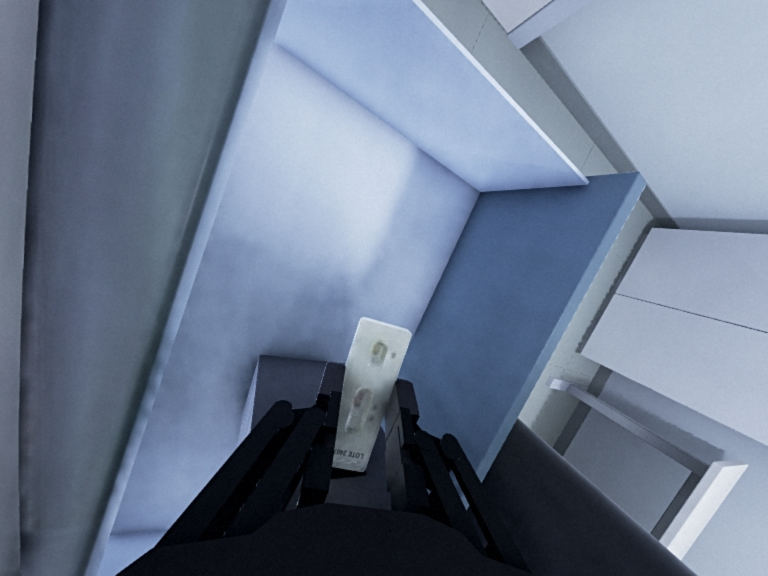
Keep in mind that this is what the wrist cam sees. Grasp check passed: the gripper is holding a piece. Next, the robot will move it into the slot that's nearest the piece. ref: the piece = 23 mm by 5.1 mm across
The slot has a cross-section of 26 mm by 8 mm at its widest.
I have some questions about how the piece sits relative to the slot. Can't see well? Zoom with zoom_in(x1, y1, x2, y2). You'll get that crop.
zoom_in(220, 230, 490, 500)
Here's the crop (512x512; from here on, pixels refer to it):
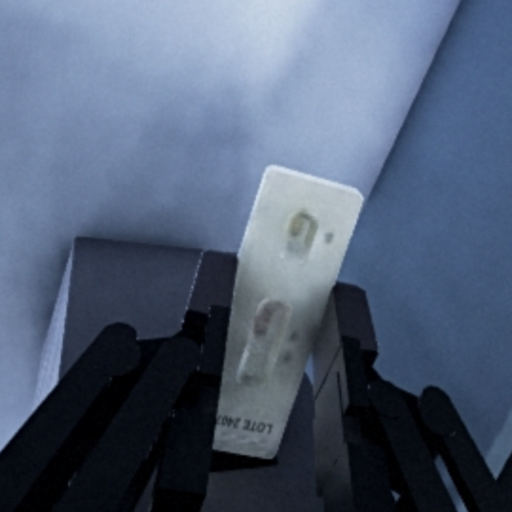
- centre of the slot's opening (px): (226, 454)
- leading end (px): (228, 444)
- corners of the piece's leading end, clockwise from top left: (182, 427), (273, 443), (274, 461), (179, 445)
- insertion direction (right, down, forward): [-0.33, 0.93, 0.16]
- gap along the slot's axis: 2.8 mm
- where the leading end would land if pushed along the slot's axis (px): (224, 454)

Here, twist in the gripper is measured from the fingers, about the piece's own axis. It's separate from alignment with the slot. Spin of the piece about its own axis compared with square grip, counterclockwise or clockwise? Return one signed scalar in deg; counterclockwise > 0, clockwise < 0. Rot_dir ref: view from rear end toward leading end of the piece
-0.3

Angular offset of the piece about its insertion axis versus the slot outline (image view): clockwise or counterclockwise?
clockwise

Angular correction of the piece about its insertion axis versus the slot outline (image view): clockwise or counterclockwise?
counterclockwise

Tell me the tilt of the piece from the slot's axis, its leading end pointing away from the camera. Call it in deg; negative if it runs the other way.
-3.7

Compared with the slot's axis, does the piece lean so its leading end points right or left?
right

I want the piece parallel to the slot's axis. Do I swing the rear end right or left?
right
